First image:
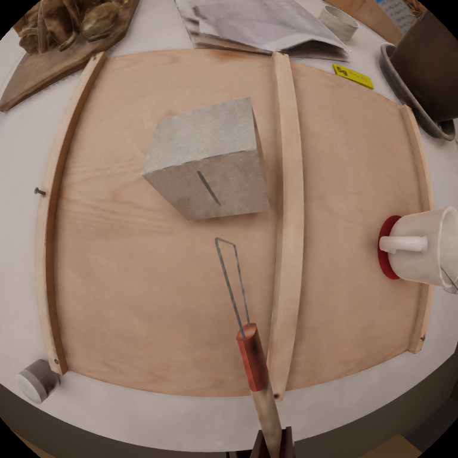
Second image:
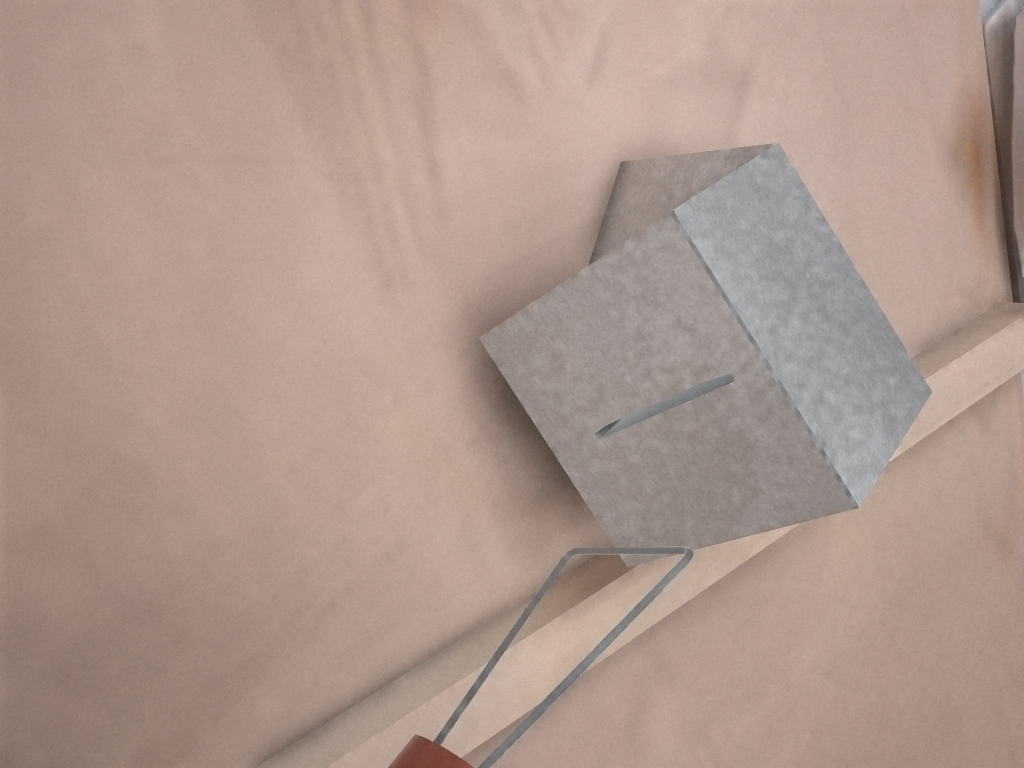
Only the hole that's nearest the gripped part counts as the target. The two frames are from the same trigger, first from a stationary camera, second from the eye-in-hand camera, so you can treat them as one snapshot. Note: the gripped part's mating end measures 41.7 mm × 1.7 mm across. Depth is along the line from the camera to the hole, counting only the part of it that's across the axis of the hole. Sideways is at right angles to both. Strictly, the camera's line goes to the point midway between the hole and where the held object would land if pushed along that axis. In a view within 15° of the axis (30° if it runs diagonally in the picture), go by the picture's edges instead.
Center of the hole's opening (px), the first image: (210,190)
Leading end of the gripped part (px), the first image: (226,240)
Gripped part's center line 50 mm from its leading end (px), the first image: (248,333)
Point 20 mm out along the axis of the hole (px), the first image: (208,218)
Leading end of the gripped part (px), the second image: (627,547)
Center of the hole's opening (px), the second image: (658,408)
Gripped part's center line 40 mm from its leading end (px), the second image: (490,723)
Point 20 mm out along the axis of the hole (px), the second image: (610,452)
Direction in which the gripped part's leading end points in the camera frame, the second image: [0.62, -0.64, 0.44]
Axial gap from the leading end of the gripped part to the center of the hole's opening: 3.79 cm
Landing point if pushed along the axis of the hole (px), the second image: (718,448)
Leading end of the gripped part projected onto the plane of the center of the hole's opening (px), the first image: (226,180)
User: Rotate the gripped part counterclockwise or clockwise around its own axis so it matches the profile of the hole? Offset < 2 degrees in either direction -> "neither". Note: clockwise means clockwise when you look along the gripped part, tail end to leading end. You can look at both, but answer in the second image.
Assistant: neither
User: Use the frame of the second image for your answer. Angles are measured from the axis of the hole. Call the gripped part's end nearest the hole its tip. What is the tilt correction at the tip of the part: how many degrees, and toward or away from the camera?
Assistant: 17° away from the camera
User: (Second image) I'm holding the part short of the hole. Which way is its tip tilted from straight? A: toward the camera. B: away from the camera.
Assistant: A
